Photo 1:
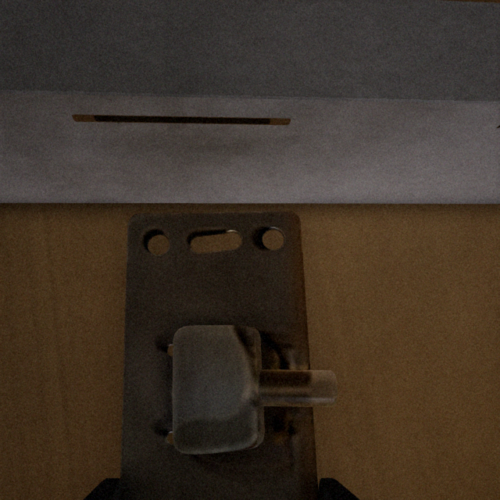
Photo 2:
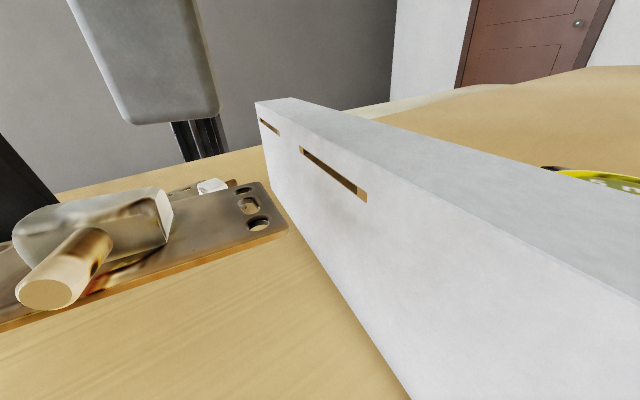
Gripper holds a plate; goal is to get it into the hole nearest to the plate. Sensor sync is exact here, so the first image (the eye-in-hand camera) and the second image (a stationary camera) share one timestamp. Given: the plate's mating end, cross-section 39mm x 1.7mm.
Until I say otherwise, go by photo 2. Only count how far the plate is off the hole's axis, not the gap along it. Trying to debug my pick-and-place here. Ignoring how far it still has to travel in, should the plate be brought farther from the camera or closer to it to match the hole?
Farther
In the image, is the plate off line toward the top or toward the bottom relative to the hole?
Toward the bottom
